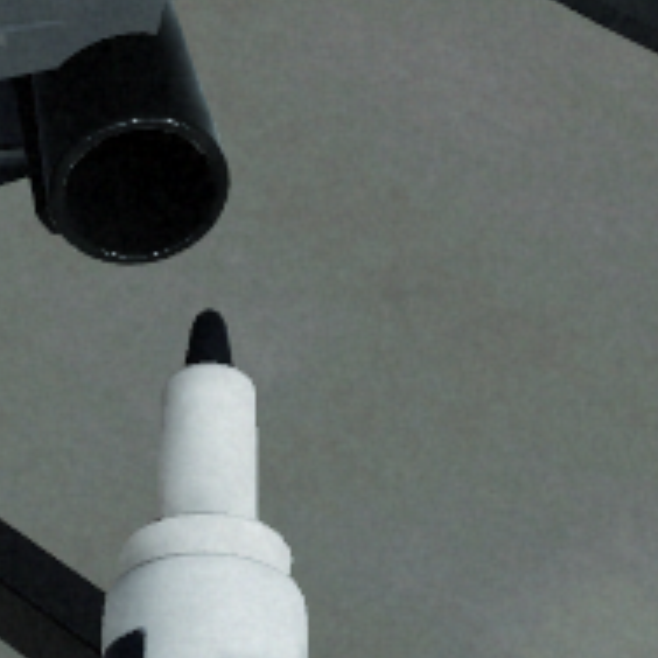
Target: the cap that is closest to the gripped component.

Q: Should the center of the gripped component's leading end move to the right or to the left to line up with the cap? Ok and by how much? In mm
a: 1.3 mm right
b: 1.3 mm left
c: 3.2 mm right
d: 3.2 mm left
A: d
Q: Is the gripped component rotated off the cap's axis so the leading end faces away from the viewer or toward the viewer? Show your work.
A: If it were straight, the gripped component would be seen about 43° from end-on
It's seen about 52° from end-on
Its back end leans 52 - 43 = 9° away from the viewer, so its leading end points toward the viewer
So: toward
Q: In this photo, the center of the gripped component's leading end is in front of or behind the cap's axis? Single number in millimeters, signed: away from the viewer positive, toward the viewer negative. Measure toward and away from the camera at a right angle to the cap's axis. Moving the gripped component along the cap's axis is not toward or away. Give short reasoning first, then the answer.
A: Leading end at (209, 312), cap at (139, 195)
Gap along the axis ≈ 4.1 mm
Pushed straight in, it lands at (201, 277)
Its miss has a component of 94.7 px away from the viewer
Scale that way ≈ 9.74 px/mm
Offset = 94.7 / 9.74 = 9.7 mm
So: 9.7
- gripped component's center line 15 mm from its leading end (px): (207, 470)
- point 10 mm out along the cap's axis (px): (159, 281)
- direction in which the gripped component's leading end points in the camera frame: [0.02, -0.89, 0.46]
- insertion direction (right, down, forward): [-0.16, -0.78, 0.60]
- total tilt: 14 deg
